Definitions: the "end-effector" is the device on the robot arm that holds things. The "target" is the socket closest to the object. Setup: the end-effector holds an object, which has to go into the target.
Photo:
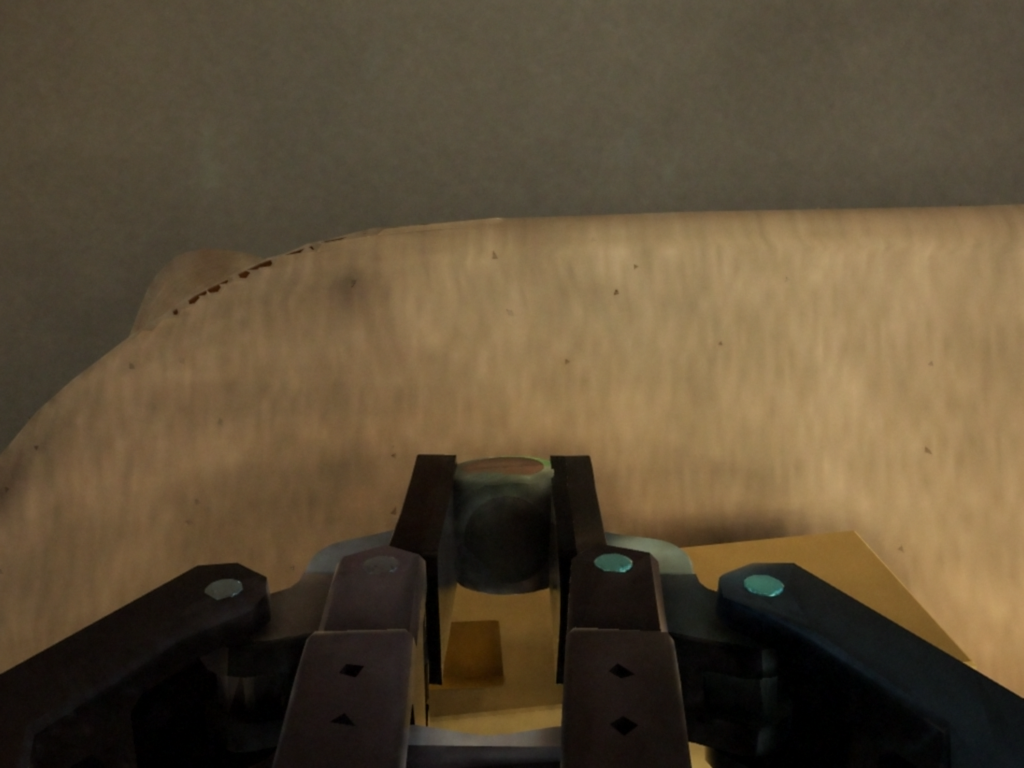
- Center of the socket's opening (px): [437, 654]
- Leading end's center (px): [510, 577]
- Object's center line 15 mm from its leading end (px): [502, 490]
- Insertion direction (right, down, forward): [0.09, 0.96, 0.26]
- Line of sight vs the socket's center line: 62°
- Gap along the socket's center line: 14 mm
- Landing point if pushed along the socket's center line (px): [517, 653]

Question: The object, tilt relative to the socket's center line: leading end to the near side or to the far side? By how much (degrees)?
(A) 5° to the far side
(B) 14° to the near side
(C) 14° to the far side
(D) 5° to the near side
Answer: D

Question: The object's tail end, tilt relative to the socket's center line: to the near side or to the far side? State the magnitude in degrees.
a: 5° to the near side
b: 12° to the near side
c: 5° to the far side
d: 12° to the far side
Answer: c

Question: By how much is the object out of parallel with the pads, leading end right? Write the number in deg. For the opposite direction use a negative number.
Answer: 5

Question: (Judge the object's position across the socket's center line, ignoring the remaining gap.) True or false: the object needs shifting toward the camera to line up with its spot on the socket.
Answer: False

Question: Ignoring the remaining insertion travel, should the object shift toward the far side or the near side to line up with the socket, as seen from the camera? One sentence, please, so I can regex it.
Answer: It should shift toward the far side.
